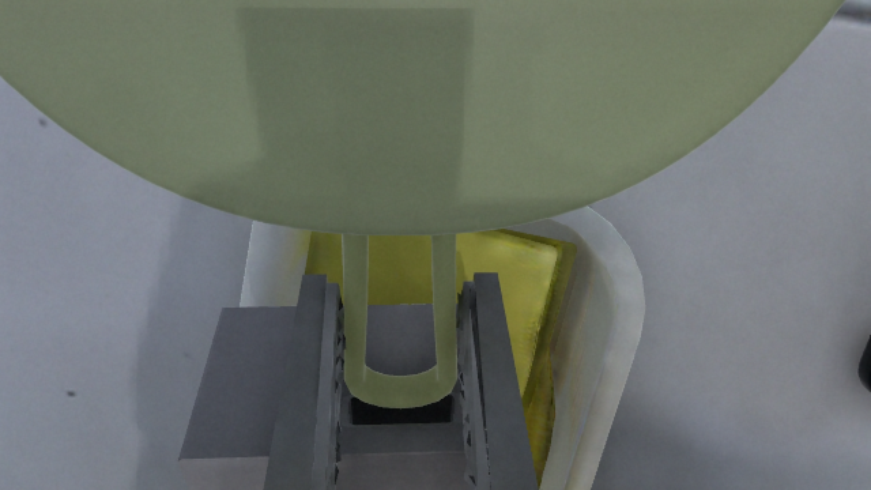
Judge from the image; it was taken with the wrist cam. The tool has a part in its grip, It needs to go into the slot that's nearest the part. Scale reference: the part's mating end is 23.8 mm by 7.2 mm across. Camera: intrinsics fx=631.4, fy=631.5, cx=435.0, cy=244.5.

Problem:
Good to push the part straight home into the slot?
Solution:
Not yet. Tilt the part's back end 5° to the far side, pivoting on its leading end. Then push it straight in.
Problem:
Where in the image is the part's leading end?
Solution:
(401, 397)
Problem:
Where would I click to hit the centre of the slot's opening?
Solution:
(402, 409)
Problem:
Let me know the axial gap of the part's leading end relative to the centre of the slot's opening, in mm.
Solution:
3.9
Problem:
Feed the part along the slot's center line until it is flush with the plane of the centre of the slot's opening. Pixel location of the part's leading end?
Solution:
(401, 408)
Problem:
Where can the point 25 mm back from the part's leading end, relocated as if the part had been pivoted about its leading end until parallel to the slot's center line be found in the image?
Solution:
(401, 318)
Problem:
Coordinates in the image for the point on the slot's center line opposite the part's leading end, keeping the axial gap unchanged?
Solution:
(402, 398)
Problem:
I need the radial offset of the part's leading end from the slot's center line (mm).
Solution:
0.3
